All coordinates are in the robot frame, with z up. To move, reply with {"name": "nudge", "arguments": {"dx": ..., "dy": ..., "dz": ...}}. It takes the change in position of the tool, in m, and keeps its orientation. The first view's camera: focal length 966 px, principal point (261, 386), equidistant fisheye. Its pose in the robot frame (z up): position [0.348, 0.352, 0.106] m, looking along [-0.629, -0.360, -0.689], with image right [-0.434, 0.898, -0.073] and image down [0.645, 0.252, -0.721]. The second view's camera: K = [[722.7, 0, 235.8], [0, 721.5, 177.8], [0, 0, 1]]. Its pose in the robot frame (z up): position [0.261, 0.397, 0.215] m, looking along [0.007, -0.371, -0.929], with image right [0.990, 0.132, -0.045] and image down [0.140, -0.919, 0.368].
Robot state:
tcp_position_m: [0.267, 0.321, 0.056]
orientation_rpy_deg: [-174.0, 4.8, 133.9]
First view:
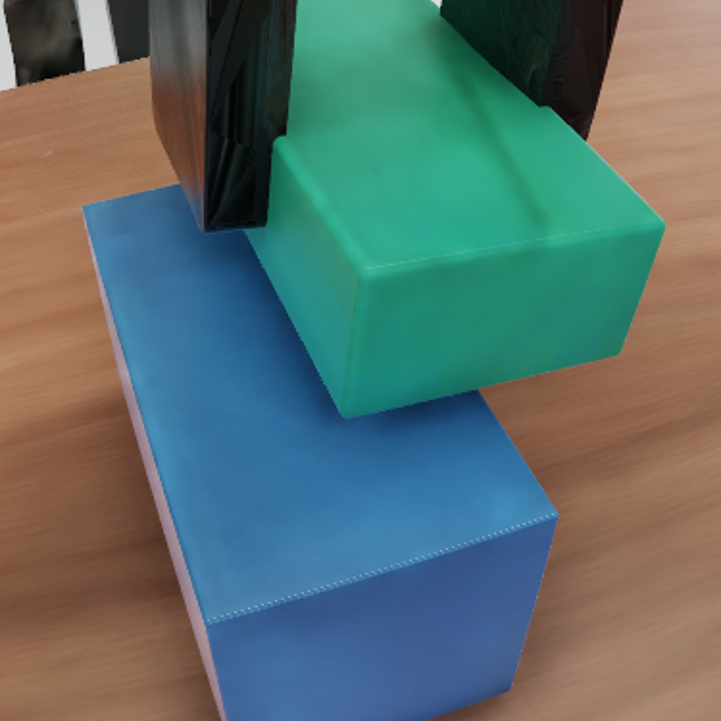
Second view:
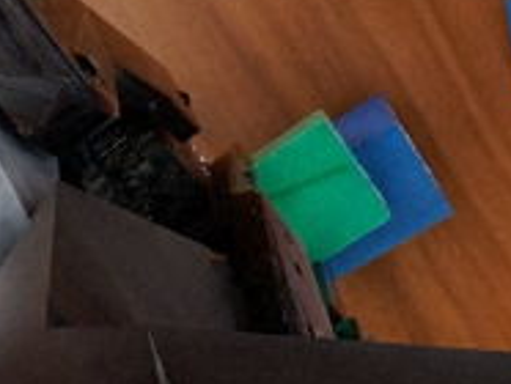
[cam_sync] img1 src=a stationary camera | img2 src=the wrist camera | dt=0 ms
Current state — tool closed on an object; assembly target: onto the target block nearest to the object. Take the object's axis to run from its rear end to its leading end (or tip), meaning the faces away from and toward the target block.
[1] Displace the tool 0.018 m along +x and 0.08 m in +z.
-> {"name": "nudge", "arguments": {"dx": 0.018, "dy": 0.000, "dz": 0.080}}

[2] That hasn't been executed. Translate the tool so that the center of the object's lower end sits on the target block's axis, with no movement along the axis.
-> {"name": "nudge", "arguments": {"dx": 0.019, "dy": -0.001, "dz": 0.000}}
